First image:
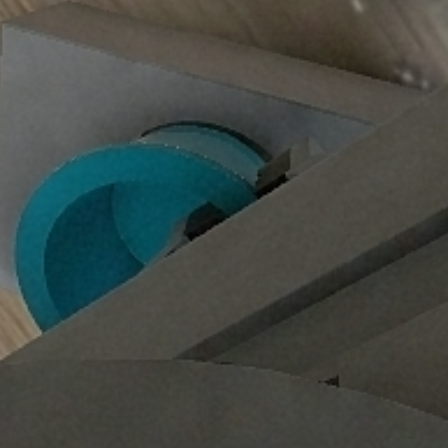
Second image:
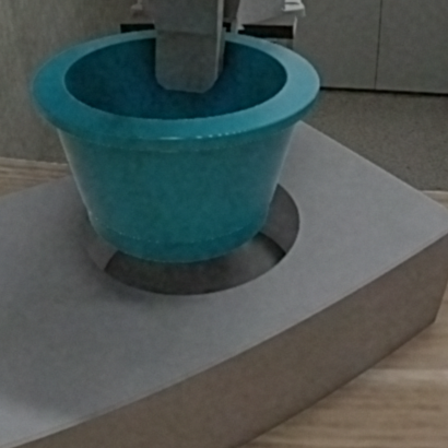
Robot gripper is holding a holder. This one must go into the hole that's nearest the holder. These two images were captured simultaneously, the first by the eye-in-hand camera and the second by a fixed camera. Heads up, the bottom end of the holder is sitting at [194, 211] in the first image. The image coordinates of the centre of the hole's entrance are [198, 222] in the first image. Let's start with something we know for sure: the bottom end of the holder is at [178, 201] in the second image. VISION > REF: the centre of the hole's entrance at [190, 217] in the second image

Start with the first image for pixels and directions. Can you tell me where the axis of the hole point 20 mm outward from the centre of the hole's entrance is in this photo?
[178, 252]
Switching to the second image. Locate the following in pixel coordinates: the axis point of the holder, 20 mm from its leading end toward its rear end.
[176, 144]
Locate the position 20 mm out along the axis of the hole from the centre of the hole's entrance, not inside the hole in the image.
[185, 160]
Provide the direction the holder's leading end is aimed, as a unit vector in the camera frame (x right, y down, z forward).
[-0.03, 0.89, 0.45]
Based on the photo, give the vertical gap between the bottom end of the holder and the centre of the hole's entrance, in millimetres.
3.2
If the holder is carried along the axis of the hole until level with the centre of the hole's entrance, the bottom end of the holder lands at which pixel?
[178, 210]
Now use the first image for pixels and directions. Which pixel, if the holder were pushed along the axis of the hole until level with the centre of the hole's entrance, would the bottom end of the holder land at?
[197, 206]
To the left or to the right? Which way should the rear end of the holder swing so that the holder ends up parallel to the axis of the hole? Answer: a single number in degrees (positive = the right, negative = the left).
-2
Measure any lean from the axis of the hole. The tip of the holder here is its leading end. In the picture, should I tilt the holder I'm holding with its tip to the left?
No
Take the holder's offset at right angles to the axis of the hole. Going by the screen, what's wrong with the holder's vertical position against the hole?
It's high
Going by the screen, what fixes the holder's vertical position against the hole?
Bring it lower
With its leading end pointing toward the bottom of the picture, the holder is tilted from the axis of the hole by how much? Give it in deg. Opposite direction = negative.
-3
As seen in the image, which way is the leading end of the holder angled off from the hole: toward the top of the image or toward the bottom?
top
